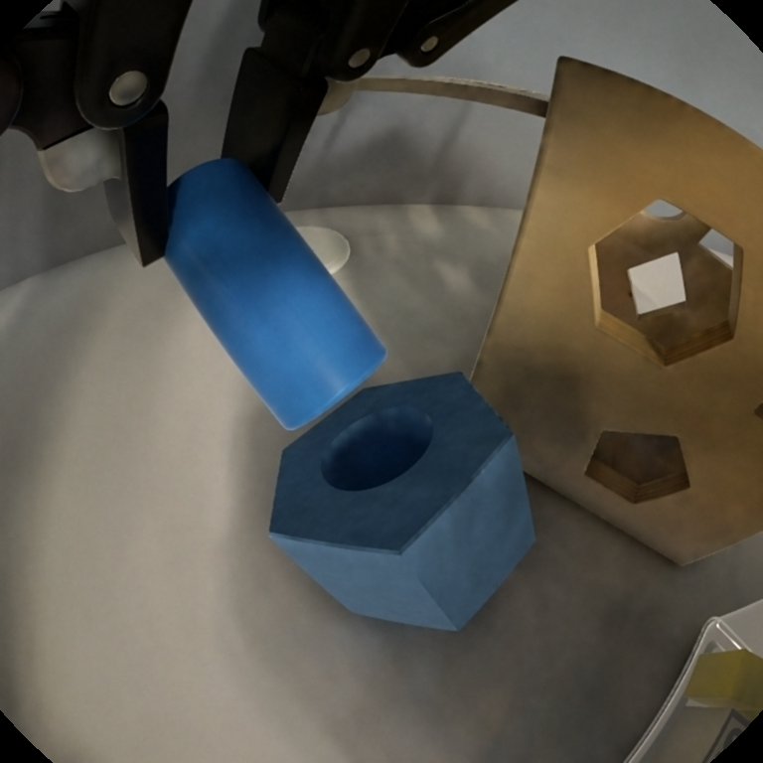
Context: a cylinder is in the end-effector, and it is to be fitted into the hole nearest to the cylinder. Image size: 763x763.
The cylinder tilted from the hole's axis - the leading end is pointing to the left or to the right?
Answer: right

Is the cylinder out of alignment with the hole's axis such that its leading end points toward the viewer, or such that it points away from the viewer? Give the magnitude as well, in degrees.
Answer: toward, 16°

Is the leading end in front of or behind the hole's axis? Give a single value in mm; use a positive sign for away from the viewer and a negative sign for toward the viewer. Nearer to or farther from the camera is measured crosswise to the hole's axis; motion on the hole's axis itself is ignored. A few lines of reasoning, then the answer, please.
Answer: Leading end at [338, 391], hole at [375, 444]
Gap along the axis ≈ 15.9 mm
Pushed straight in, it lands at [367, 444]
Its miss has a component of 3.9 px away from the viewer
Scale that way ≈ 2.28 px/mm
Offset = 3.9 / 2.28 = 1.7 mm
So: 1.7

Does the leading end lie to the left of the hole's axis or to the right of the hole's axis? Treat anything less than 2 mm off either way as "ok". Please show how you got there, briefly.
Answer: Leading end at [338, 391], hole at [375, 444]
Gap along the axis ≈ 15.9 mm
Pushed straight in, it lands at [367, 444]
Its miss has a component of 6.3 px to the left
Scale that way ≈ 4.15 px/mm
Offset = 6.3 / 4.15 = 1.5 mm
So: ok

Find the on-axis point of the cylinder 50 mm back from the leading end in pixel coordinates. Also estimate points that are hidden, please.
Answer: [212, 221]

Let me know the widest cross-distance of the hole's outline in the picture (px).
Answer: 122 px

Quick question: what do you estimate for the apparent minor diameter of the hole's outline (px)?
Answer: 69 px

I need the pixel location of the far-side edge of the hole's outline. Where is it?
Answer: [360, 419]

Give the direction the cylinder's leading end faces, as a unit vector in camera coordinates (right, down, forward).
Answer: [0.59, 0.79, 0.16]

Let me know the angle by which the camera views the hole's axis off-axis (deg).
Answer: 56°

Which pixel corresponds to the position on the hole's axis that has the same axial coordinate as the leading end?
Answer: [345, 391]

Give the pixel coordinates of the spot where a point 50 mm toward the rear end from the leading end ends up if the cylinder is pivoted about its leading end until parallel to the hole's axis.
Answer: [231, 183]
